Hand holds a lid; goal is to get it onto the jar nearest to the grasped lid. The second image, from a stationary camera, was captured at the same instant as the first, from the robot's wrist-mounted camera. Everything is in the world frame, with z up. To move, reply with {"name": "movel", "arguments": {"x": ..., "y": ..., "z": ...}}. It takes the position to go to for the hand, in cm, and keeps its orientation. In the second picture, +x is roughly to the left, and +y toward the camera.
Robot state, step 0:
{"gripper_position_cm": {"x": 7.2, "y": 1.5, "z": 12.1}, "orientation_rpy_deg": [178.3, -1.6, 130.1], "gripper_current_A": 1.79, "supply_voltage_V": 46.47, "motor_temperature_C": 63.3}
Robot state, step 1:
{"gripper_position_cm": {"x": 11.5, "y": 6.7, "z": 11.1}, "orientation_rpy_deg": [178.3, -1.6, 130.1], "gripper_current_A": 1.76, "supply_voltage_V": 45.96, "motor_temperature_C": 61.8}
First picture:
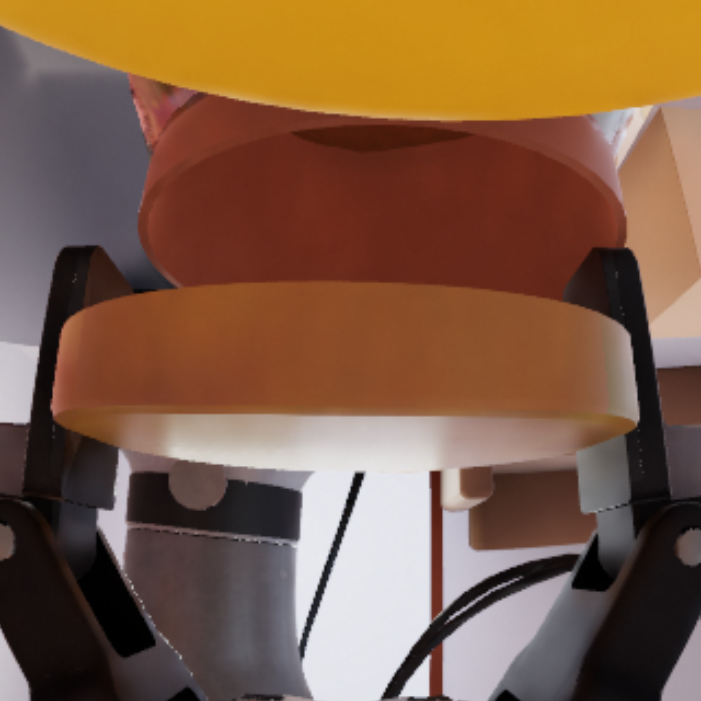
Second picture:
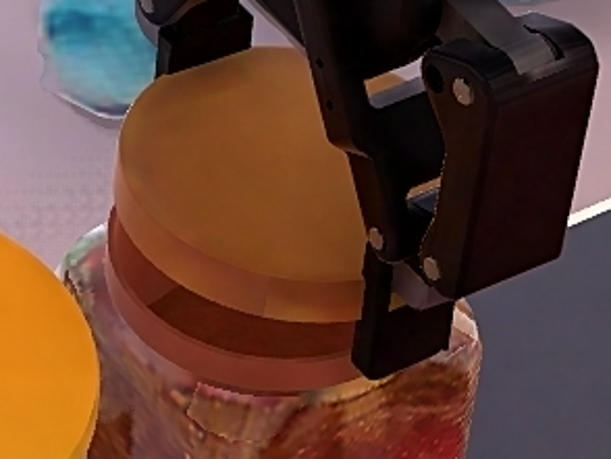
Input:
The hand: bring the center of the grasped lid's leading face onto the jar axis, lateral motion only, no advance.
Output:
{"name": "movel", "arguments": {"x": 11.8, "y": 6.3, "z": 11.1}}

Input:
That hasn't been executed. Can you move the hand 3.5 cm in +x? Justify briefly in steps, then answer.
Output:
Now at {"x": 11.5, "y": 6.7, "z": 11.1}
Move by {"x": 3.5, "y": 0.0, "z": 0.0}
x: 11.5 + 3.5 = 15.0
y: 6.7 + 0.0 = 6.7
z: 11.1 + 0.0 = 11.1
Final answer: {"name": "movel", "arguments": {"x": 15.0, "y": 6.7, "z": 11.1}}
